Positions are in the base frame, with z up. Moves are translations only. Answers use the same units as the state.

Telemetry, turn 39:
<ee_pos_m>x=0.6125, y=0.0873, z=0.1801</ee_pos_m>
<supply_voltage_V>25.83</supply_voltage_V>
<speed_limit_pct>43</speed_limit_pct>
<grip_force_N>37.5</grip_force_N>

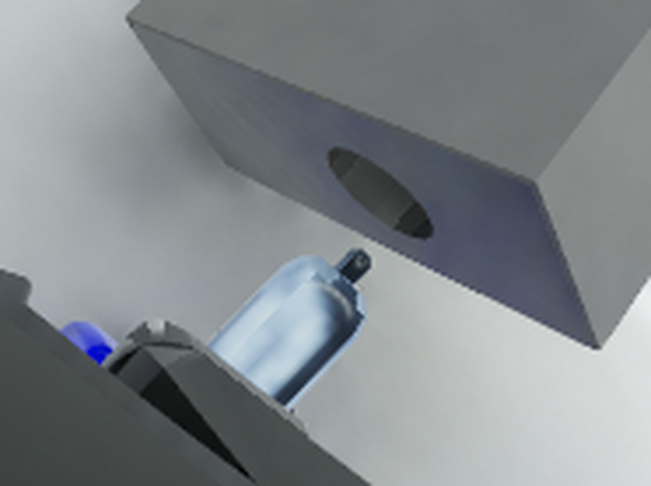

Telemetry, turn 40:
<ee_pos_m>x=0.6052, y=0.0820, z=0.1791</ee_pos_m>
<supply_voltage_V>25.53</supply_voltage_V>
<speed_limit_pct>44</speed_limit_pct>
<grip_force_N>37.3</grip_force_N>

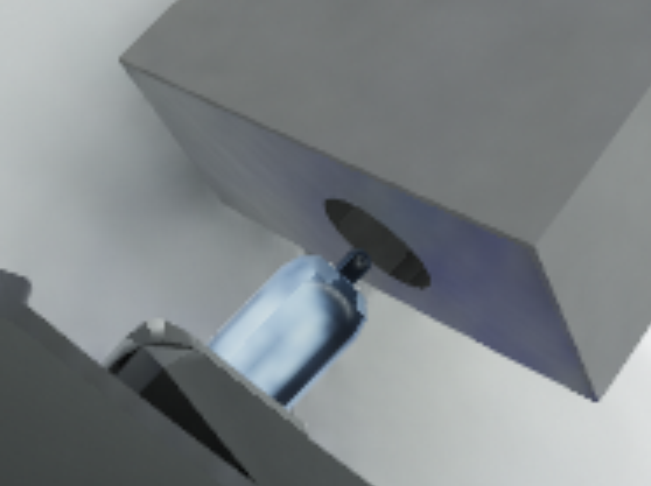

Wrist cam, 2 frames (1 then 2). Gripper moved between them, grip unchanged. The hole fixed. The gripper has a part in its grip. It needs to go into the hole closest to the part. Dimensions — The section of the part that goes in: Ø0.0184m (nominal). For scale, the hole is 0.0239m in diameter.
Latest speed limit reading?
44%
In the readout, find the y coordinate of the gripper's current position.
0.0820
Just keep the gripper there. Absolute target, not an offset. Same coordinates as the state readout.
x=0.6052, y=0.0820, z=0.1791
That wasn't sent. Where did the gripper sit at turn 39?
x=0.6125, y=0.0873, z=0.1801
